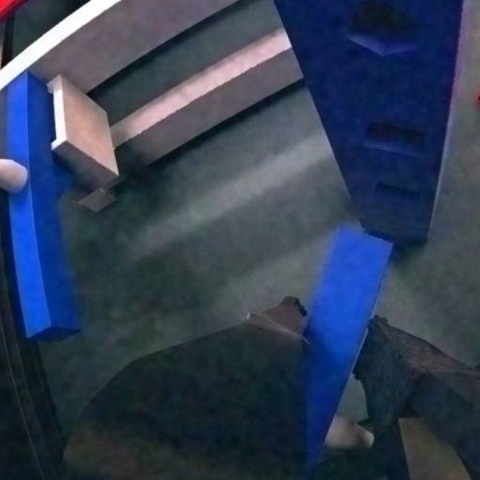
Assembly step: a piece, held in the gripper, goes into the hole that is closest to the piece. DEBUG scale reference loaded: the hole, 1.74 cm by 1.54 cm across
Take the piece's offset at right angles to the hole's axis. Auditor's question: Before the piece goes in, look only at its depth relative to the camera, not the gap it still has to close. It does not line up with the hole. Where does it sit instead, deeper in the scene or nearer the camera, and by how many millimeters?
Deeper in the scene, 10.4 mm
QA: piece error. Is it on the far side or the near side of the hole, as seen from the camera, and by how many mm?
Far side, 10.4 mm
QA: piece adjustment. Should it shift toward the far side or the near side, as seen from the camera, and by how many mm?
Near side, 10.4 mm
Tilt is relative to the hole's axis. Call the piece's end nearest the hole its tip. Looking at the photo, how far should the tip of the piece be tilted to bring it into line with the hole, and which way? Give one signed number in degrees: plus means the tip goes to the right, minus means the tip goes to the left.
-2°
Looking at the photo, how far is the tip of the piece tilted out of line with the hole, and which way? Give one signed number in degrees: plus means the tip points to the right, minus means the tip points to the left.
2°
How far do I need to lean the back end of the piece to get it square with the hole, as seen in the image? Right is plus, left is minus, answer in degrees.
2°
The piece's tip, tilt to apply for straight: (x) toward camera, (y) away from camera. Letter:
y
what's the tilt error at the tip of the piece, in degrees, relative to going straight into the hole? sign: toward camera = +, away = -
+6°
